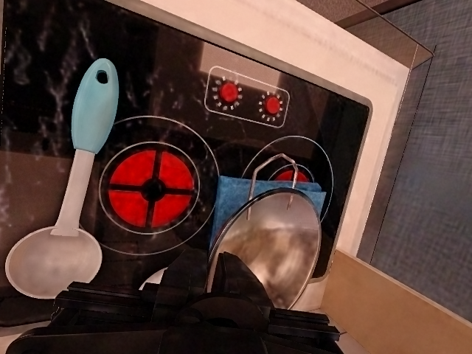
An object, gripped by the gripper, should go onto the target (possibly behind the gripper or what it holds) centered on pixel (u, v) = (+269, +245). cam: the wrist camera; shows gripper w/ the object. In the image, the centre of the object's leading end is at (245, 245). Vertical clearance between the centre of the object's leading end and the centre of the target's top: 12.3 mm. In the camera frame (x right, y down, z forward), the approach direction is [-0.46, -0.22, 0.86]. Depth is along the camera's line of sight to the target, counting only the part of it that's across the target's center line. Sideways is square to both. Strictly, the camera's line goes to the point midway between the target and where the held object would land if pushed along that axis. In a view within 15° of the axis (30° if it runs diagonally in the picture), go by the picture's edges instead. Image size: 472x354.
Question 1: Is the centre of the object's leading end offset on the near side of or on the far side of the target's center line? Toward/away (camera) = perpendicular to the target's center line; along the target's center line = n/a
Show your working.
Leading end at (245, 245), target at (269, 245)
Gap along the axis ≈ 12.3 mm
Pushed straight on, it lands at (237, 237)
Its miss has a component of 29.8 px to the near side
Scale that way ≈ 0.94 px/mm
Offset = 29.8 / 0.94 = 31.7 mm
Final answer: near side

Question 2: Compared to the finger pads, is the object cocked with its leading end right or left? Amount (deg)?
left, 29°

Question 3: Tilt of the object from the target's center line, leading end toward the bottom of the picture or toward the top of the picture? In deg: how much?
down, 6°

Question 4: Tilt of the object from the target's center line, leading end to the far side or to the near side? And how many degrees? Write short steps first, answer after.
Leading end at (245, 245)
30 mm back along its center line: (274, 265)
If it were straight, that would be at (269, 267)
The difference has a component of 3.2 px to the far side
At about 1.12 px/mm, that's 3.2 / 1.12 = 2.9 mm
Its rear end leans asin(2.9 / 30) = 6° that way, so its leading end points to the near side
Final answer: near side, 6°
